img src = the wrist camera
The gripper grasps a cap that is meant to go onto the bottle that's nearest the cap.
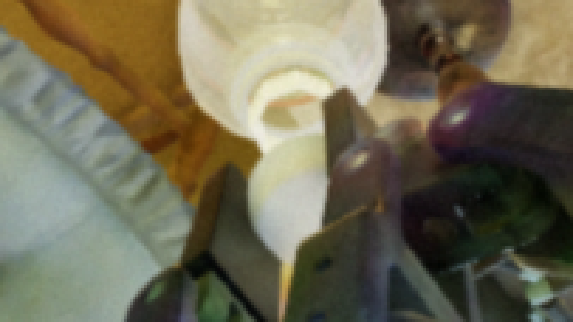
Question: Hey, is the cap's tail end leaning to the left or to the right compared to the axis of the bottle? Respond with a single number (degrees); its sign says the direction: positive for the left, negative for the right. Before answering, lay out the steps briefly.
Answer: Leading end at (311, 186)
10 mm back along its center line: (317, 216)
If it were straight, that would be at (316, 217)
The difference has a component of 0.6 px to the right
At about 4.78 px/mm, that's 0.6 / 4.78 = 0.1 mm
Its tail end leans asin(0.1 / 10) = 1° that way, so its leading end points to the left
=> -1

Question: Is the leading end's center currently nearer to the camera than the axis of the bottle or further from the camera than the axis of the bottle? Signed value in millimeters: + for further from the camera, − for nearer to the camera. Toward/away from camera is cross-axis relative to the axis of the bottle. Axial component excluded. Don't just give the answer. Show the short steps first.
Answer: Leading end at (311, 186), bottle at (296, 125)
Gap along the axis ≈ 19.0 mm
Pushed straight on, it lands at (303, 136)
Its miss has a component of 12.2 px further from the camera
Scale that way ≈ 3.41 px/mm
Offset = 12.2 / 3.41 = 3.6 mm
=> 3.6
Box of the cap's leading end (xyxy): [247, 133, 373, 236]
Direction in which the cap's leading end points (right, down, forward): [-0.13, -0.39, 0.91]
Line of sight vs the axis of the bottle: 34°
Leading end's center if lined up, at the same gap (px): (304, 174)
